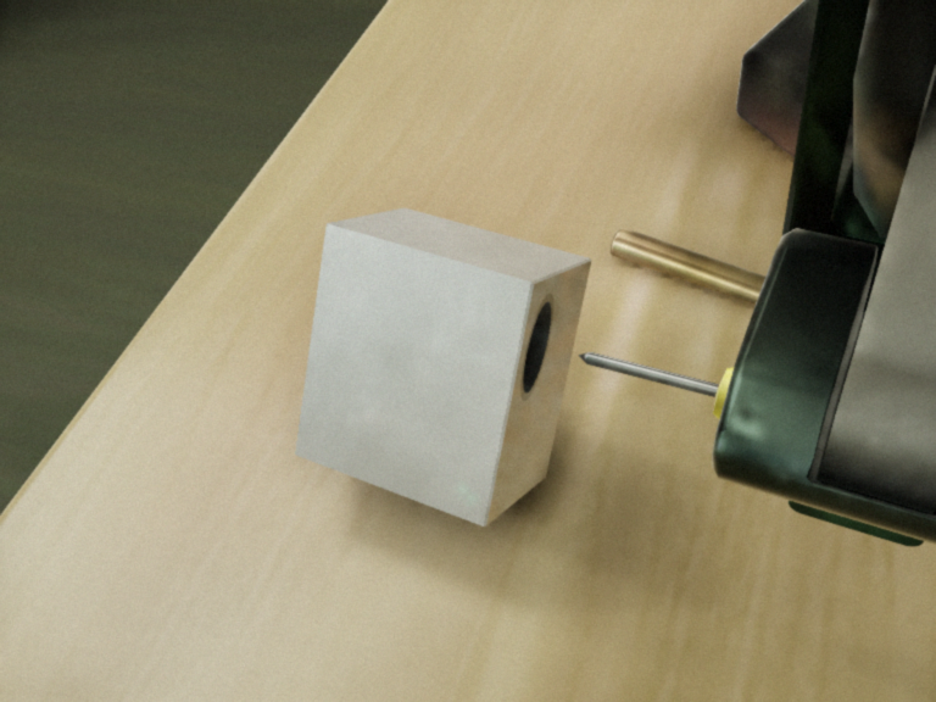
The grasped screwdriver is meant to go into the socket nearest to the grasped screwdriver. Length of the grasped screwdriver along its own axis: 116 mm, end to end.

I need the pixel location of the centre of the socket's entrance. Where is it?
x=537, y=347
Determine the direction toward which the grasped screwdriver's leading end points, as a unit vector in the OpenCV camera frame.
[-0.88, -0.23, 0.40]
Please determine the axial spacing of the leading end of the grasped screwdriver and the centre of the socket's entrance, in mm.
8.8 mm
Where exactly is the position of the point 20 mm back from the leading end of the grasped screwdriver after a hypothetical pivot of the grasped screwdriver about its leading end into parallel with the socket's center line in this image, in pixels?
x=678, y=386
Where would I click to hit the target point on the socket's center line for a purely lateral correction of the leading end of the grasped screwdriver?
x=579, y=360
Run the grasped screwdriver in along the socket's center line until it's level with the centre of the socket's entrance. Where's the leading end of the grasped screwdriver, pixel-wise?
x=535, y=342
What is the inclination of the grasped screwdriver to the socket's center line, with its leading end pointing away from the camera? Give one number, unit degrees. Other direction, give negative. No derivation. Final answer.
+2
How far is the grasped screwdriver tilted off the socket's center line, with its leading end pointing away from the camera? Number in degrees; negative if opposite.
+2
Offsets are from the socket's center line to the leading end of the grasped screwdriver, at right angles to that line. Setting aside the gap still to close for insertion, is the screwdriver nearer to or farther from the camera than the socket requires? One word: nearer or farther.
nearer
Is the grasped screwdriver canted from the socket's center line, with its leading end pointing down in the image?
Yes
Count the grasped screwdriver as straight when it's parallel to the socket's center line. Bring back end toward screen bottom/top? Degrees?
Toward screen bottom, 3°
